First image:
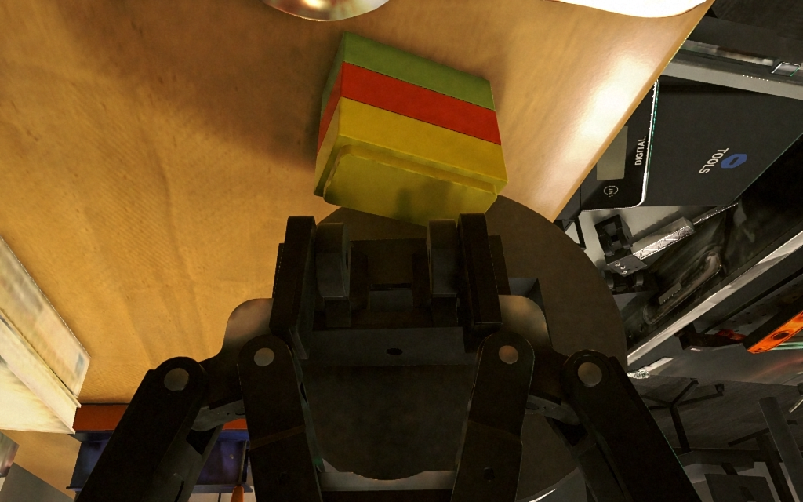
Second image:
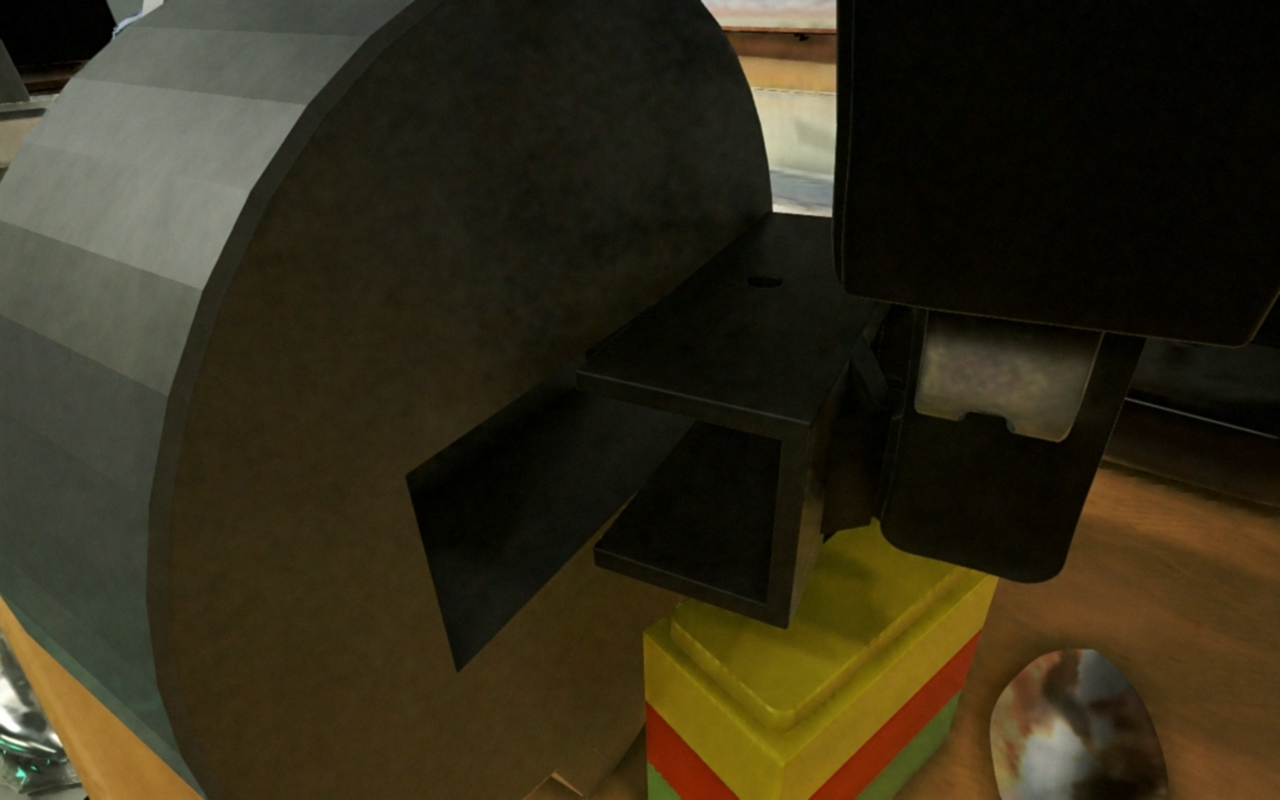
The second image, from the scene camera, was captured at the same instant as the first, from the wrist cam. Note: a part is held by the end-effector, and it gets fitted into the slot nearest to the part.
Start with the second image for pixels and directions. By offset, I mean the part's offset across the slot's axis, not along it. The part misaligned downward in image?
No

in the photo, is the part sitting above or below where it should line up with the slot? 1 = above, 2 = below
1

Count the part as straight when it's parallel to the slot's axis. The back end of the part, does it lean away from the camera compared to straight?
Yes

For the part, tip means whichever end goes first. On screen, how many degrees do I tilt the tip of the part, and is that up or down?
3°, up

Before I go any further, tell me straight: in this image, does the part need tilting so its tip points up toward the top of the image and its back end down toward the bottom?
Yes

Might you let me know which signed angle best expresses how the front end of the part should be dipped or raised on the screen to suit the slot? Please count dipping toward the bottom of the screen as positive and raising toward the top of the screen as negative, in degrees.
-3°

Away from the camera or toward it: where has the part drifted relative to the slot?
Away from it

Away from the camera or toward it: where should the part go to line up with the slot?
Toward it

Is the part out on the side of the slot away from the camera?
Yes
